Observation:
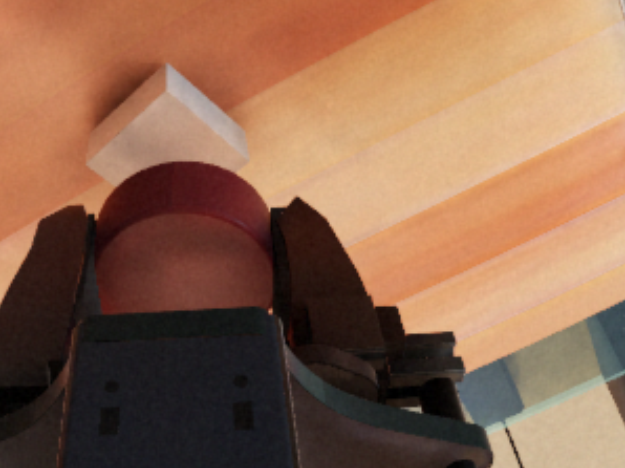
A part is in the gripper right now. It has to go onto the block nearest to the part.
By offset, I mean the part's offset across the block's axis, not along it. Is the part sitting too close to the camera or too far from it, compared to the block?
Too far

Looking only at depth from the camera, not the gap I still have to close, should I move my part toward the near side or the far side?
Toward the near side.

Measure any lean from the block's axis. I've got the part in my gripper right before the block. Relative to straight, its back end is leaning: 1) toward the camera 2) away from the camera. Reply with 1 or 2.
1

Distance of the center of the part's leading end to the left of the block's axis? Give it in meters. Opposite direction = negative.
-0.0037

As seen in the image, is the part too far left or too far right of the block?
Too far right

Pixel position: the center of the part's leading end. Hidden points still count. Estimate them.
[184, 235]

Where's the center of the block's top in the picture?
[167, 162]

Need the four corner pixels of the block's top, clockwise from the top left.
[83, 164], [166, 88], [251, 161], [168, 229]

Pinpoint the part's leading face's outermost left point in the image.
[95, 237]

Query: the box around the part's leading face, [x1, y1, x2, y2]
[95, 158, 273, 303]

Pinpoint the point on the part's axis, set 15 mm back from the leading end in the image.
[185, 278]

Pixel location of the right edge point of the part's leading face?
[273, 235]

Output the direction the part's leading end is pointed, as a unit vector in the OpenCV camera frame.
[0.00, -0.64, 0.77]

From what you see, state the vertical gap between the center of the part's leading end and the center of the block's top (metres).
0.0257 m

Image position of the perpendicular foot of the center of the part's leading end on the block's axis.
[167, 226]

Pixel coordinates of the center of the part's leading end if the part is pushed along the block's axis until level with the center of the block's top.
[182, 172]
